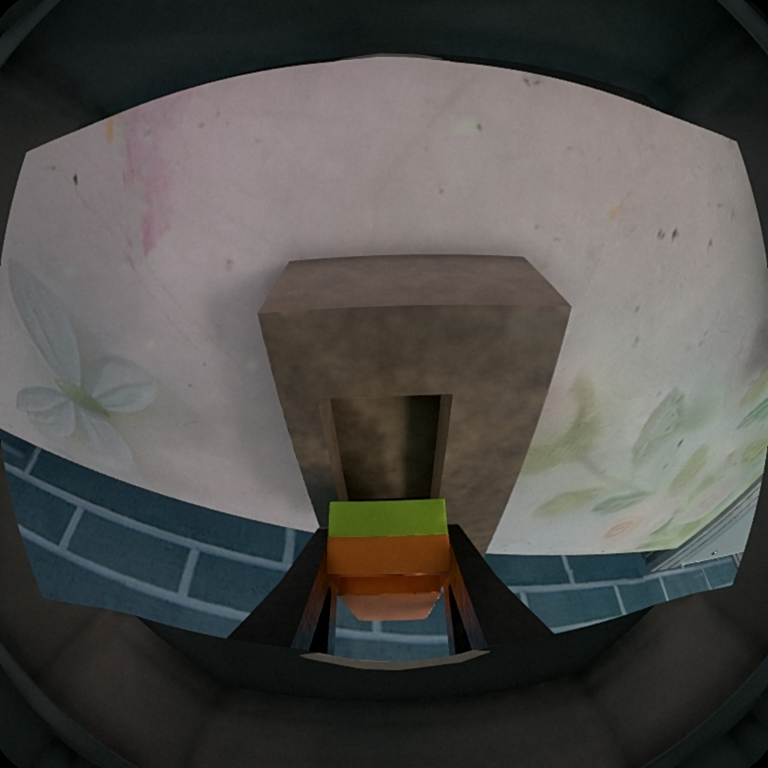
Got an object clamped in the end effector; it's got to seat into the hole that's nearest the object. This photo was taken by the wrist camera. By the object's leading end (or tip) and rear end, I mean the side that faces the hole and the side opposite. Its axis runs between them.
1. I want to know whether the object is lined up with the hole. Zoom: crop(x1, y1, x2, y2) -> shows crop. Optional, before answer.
crop(230, 340, 550, 660)
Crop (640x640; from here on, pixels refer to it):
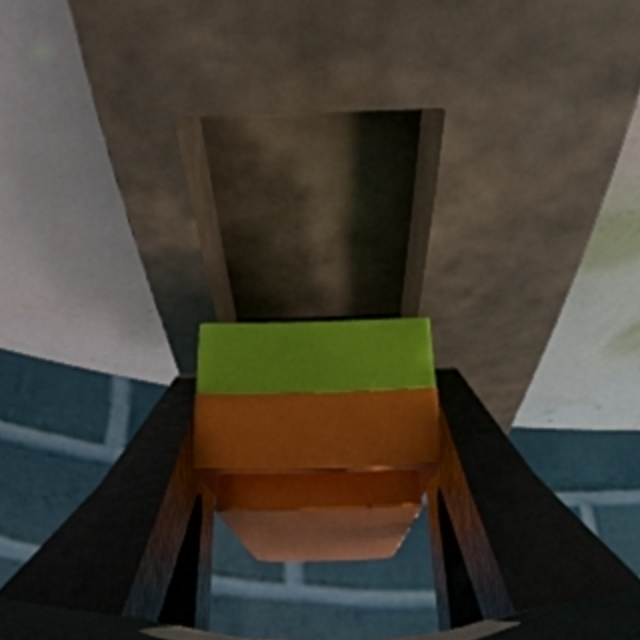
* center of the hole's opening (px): [316, 279]
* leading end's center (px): [319, 398]
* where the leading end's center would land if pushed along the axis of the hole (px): [318, 369]
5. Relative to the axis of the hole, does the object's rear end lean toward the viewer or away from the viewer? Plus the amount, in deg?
away, 8°
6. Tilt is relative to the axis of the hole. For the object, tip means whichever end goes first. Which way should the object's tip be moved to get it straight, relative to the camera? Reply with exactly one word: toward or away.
away
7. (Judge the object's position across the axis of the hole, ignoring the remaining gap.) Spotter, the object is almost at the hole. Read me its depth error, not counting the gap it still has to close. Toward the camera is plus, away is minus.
-27 mm
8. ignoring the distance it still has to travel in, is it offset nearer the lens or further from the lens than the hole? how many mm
further from the lens, 27 mm
